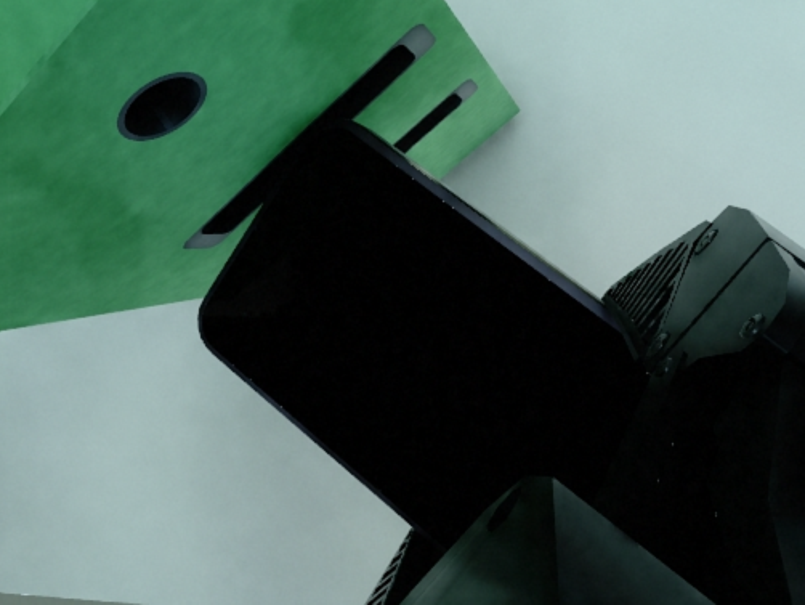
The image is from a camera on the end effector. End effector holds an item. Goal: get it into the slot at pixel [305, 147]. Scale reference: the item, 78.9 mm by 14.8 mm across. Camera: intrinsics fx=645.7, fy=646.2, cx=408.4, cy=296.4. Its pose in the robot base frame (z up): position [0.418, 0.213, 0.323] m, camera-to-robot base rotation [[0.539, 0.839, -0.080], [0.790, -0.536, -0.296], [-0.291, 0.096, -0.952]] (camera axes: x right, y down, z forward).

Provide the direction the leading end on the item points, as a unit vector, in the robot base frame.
[-0.94, -0.34, 0.00]
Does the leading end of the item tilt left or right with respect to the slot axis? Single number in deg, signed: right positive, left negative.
-14.8
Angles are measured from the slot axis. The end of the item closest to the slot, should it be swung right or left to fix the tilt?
It should be swung right.
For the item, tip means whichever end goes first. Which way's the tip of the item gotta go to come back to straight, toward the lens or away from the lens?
Toward
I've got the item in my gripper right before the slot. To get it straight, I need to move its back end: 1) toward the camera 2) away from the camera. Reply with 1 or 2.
2
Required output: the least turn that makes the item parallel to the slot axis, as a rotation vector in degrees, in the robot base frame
[0, 0, -16]
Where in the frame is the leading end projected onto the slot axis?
(324, 173)
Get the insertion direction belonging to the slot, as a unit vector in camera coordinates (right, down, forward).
[-0.59, -0.80, 0.10]
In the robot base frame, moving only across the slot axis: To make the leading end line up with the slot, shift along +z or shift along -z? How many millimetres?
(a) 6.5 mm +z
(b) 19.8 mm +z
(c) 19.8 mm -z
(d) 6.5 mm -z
d
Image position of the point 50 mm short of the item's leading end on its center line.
(394, 327)
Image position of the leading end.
(261, 221)
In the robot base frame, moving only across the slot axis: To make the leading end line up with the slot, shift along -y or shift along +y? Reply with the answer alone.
+y
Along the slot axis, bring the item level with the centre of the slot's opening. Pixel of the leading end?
(242, 194)
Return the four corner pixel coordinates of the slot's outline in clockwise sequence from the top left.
(196, 234), (400, 41), (417, 57), (227, 234)
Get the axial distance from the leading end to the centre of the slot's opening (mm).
9.7 mm
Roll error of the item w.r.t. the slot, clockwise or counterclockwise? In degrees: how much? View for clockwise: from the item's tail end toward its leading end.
Clockwise, 1.1°
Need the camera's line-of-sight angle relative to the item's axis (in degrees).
65.9°
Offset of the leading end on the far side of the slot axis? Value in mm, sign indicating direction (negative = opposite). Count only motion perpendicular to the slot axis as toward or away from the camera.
1.4
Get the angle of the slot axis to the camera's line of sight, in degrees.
68.5°
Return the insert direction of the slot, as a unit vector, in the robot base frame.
[-1.00, -0.07, 0.00]
